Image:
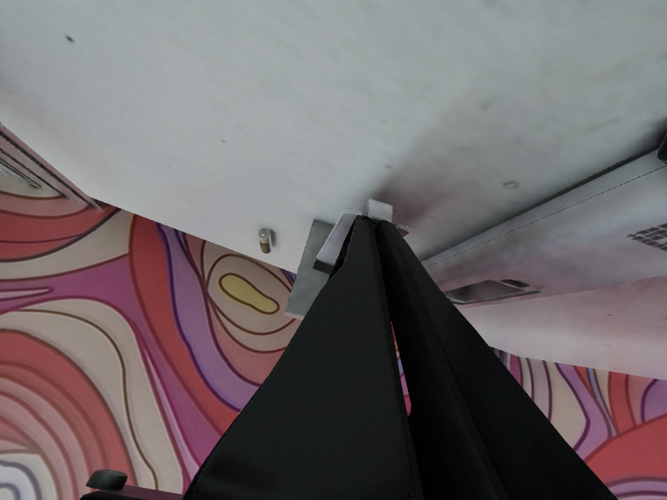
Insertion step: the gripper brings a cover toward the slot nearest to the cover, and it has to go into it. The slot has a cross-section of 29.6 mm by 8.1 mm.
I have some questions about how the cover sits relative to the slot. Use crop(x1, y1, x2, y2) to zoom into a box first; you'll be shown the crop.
crop(280, 190, 420, 330)
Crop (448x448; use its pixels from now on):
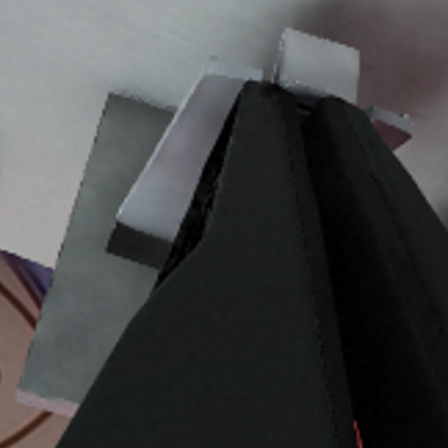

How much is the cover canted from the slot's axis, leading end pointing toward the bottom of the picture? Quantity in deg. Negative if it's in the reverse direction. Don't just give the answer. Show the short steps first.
Leading end at [181, 237]
50 mm back along its center line: [278, 132]
If it were straight, that would be at [259, 142]
The difference has a component of 11.5 px toward the top of the picture
At about 7.64 px/mm, that's 11.5 / 7.64 = 1.5 mm
Its tail end leans asin(1.5 / 50) = 2° that way, so its leading end points toward the bottom of the picture
=> 2

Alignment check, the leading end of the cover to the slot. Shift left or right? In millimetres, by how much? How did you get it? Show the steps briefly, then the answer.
Leading end at [181, 237], slot at [183, 256]
Gap along the axis ≈ 10.7 mm
Pushed straight in, it lands at [170, 250]
Its miss has a component of 13.0 px left
Scale that way ≈ 5.07 px/mm
Offset = 13.0 / 5.07 = 2.6 mm
=> 2.6 mm right

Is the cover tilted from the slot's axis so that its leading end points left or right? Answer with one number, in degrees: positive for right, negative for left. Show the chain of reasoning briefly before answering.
Leading end at [181, 237]
50 mm back along its center line: [278, 132]
If it were straight, that would be at [259, 142]
The difference has a component of 20.0 px right
At about 7.81 px/mm, that's 20.0 / 7.81 = 2.6 mm
Its tail end leans asin(2.6 / 50) = 3° that way, so its leading end points left
=> -3

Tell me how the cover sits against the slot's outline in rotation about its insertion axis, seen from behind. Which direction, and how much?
Counterclockwise, 3 degrees

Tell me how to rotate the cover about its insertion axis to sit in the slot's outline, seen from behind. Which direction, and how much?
Clockwise, 3 degrees

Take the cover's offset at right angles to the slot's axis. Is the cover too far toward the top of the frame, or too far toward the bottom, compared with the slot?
Too far toward the top
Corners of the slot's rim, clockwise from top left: [116, 214], [259, 258], [250, 297], [104, 254]
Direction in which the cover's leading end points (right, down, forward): [-0.23, 0.31, 0.92]
